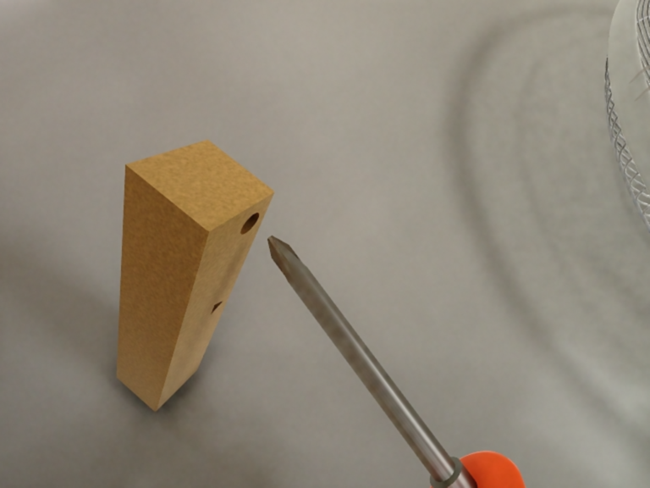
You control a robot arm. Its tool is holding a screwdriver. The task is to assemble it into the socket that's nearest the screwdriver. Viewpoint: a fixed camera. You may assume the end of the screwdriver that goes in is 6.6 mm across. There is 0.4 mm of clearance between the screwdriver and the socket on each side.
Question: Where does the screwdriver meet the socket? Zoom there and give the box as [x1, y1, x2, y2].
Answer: [220, 190, 380, 350]
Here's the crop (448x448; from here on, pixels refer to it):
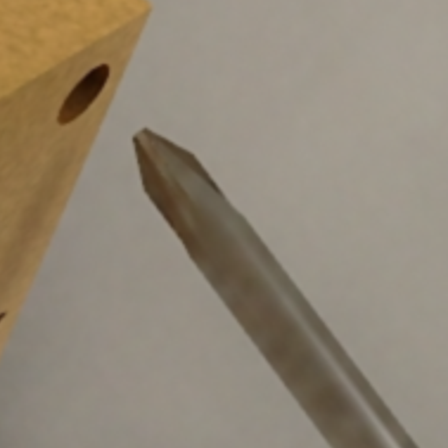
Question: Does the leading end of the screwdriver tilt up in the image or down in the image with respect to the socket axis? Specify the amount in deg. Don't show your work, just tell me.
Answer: 15 deg up
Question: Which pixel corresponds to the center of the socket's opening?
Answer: [84, 94]
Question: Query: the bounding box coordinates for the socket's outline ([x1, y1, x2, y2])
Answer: [57, 64, 109, 125]
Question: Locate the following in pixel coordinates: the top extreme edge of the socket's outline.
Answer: [108, 65]
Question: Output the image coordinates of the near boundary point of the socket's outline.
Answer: [74, 87]
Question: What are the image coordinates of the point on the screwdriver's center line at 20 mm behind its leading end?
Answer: [260, 295]
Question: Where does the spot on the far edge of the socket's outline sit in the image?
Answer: [93, 101]
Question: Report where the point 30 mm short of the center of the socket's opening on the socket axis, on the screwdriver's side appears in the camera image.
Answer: [326, 286]
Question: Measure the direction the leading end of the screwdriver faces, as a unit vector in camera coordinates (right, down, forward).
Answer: [-0.61, -0.79, 0.11]
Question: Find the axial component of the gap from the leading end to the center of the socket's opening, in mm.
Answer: 6.2
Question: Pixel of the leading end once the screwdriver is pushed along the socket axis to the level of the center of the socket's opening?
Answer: [91, 95]
